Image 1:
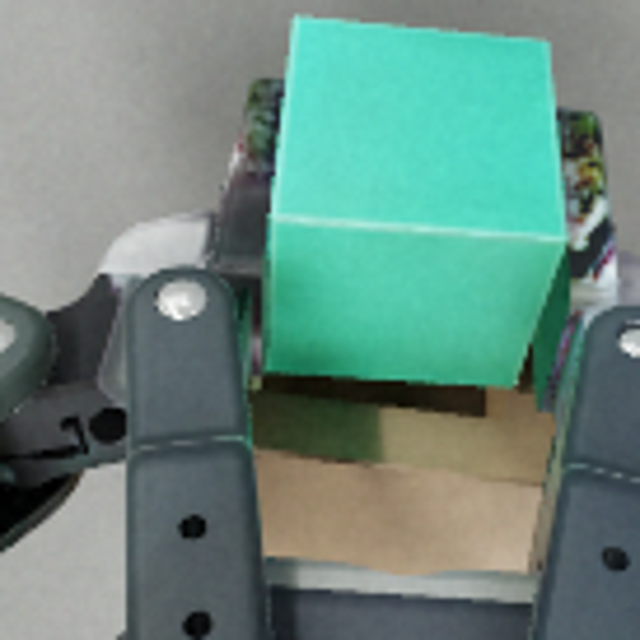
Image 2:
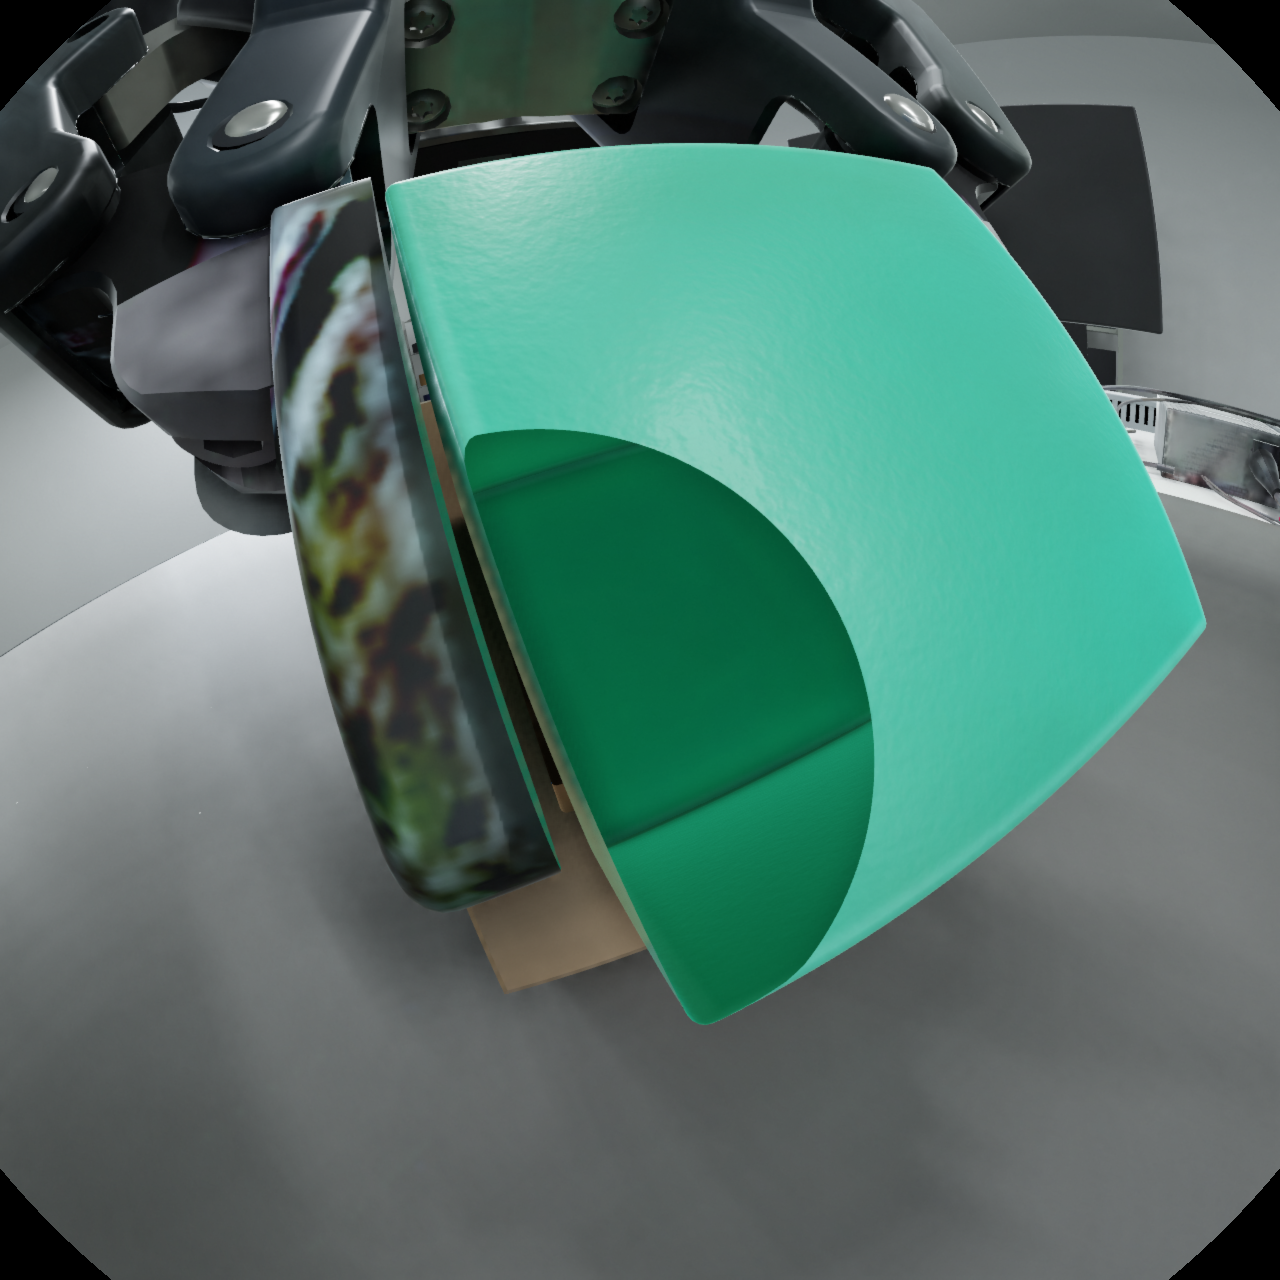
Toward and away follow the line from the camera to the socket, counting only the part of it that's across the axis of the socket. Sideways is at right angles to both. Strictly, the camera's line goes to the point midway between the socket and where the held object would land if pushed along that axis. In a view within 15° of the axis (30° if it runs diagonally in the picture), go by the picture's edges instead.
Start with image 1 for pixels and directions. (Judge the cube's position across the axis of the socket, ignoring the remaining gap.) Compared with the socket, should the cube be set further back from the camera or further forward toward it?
Further forward

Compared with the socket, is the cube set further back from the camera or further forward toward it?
Further back

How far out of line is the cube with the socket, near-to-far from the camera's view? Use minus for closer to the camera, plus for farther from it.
+2.1 mm

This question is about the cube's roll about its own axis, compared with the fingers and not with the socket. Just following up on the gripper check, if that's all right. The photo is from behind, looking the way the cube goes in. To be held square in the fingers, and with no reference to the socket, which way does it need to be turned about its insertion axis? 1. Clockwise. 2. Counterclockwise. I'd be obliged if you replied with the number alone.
1

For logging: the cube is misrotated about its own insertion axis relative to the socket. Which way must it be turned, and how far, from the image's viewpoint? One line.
clockwise 4 degrees

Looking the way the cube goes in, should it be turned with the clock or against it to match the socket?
With it

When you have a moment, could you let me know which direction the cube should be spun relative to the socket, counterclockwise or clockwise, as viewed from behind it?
Clockwise

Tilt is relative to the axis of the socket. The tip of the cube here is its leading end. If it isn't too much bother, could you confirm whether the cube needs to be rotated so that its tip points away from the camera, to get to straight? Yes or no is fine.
No
